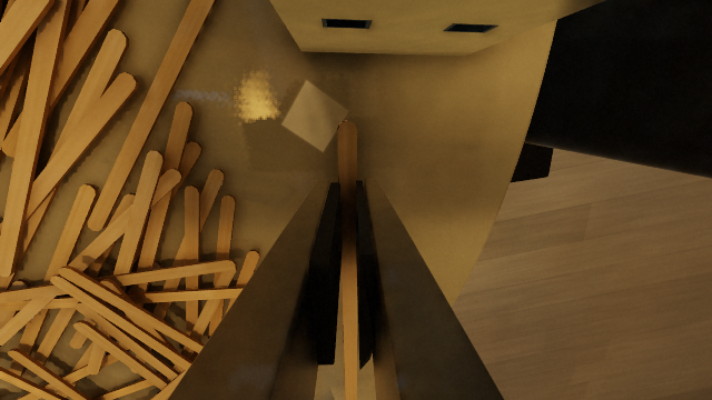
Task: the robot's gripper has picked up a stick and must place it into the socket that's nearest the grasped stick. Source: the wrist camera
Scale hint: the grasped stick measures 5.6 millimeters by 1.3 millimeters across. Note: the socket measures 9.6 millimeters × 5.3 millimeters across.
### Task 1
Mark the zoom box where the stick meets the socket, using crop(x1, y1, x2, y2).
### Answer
crop(160, 0, 480, 320)
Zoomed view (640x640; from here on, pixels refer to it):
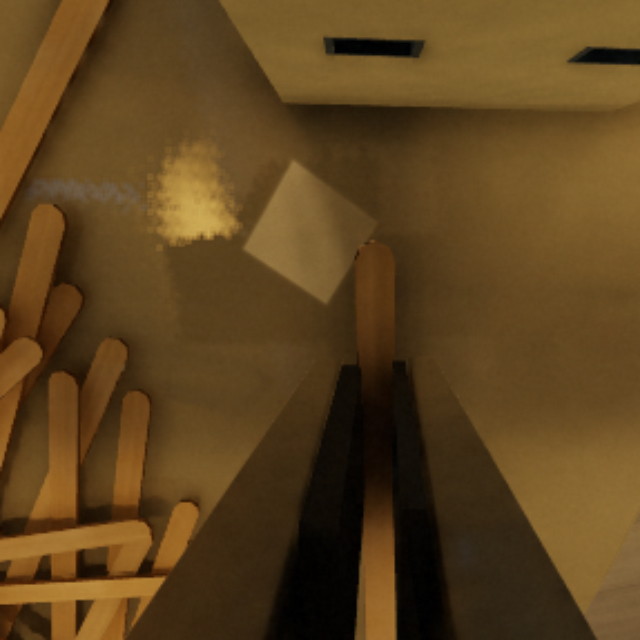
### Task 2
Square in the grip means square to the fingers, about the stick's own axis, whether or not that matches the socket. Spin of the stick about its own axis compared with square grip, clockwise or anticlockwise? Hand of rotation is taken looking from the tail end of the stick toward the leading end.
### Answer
Clockwise
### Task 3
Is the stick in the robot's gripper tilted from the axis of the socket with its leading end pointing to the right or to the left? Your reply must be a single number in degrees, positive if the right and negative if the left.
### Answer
-1
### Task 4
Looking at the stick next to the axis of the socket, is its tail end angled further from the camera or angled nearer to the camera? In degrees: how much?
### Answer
0°
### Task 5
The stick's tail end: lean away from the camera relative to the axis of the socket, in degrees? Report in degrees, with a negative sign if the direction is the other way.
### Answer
0
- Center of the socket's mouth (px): (373, 47)
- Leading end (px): (374, 240)
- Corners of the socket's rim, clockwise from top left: (332, 38), (416, 42), (411, 56), (334, 53)
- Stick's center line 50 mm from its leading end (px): (378, 536)
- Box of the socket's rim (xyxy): [332, 38, 416, 56]
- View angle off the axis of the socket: 75°
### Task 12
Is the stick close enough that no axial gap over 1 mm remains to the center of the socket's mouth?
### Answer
No
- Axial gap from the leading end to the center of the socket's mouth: 21.9 mm
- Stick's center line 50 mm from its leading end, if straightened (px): (375, 538)
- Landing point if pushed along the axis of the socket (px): (373, 48)
